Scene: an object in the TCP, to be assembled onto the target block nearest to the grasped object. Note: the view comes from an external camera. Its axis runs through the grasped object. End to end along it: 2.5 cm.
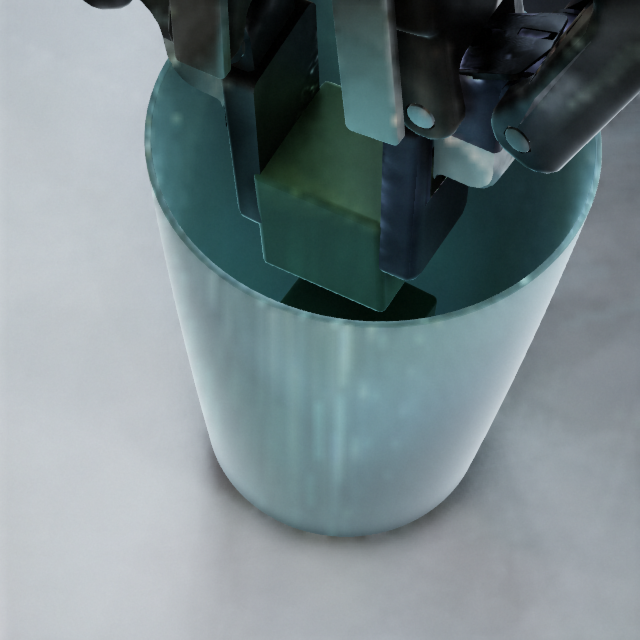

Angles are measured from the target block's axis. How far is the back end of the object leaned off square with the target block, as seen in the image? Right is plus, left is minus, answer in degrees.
-6°

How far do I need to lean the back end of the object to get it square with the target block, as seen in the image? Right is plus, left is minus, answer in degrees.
6°

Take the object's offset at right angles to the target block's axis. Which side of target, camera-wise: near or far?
Far.

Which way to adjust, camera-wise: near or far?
Near.

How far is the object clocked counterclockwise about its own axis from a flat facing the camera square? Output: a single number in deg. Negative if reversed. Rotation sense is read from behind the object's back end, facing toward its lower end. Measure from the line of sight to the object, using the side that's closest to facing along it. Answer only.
-32
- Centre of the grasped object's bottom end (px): [356, 240]
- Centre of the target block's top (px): [349, 312]
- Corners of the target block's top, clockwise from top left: [324, 239], [440, 295], [374, 389], [256, 329]
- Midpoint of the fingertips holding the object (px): [357, 207]
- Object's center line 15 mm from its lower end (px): [353, 188]
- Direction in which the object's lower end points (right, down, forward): [0.05, 0.59, 0.81]

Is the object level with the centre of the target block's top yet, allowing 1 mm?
No
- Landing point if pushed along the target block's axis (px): [350, 297]
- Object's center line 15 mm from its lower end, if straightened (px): [361, 188]
